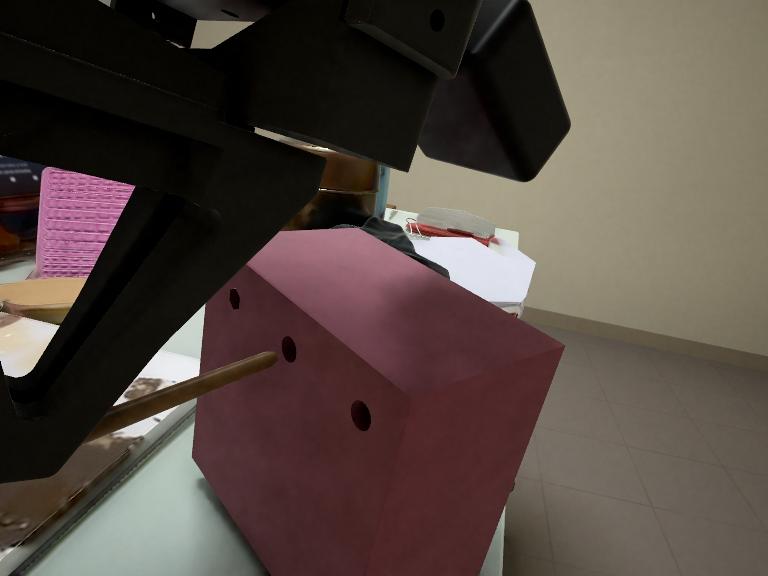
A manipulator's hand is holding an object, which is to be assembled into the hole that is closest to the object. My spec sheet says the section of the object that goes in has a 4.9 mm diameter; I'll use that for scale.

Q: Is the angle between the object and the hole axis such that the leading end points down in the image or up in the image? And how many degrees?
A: up, 8.3 degrees

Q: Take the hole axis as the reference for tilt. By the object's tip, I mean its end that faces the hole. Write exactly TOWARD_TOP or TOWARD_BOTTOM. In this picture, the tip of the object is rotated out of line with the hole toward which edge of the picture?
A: TOWARD_TOP

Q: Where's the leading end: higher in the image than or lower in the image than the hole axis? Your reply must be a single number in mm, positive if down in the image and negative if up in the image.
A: +1

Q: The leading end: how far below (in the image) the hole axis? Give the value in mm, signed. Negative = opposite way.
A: +1

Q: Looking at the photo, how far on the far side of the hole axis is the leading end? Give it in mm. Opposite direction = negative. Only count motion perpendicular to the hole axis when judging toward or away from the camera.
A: -1

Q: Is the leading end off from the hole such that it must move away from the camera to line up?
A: yes

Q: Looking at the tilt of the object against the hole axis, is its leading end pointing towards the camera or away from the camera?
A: towards

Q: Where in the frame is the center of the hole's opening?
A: (288, 349)

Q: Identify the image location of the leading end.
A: (275, 356)

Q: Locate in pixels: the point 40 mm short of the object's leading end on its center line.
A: (103, 423)

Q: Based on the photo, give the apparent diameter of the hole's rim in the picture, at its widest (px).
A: 27 px

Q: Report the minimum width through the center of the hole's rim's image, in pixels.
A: 14 px

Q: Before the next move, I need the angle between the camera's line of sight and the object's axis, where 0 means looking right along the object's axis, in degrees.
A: 66.8 degrees

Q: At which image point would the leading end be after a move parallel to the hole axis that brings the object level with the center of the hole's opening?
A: (292, 352)

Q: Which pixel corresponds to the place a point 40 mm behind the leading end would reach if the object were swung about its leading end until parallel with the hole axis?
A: (99, 394)

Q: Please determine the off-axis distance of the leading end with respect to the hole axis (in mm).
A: 2 mm
